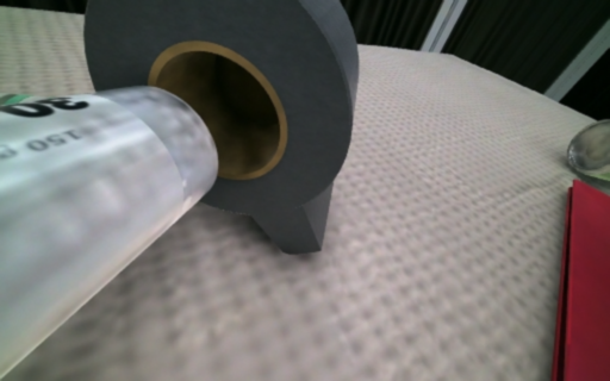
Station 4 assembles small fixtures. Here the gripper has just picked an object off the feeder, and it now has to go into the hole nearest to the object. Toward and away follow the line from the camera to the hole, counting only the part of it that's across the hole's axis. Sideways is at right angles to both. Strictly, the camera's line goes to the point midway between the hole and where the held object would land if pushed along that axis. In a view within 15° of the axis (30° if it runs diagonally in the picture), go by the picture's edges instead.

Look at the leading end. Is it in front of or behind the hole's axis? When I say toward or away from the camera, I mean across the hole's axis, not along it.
Behind
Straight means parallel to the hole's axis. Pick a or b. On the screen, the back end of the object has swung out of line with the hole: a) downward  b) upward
b
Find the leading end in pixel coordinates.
[167, 147]
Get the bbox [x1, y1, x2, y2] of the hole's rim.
[155, 51, 280, 174]
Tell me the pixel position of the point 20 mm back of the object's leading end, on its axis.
[111, 174]
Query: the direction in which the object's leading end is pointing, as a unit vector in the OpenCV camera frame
[0.24, -0.48, 0.84]
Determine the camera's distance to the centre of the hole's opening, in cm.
8.4 cm
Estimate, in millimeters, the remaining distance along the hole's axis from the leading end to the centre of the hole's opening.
5.1 mm
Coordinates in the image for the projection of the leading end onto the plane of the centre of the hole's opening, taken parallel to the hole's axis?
[176, 139]
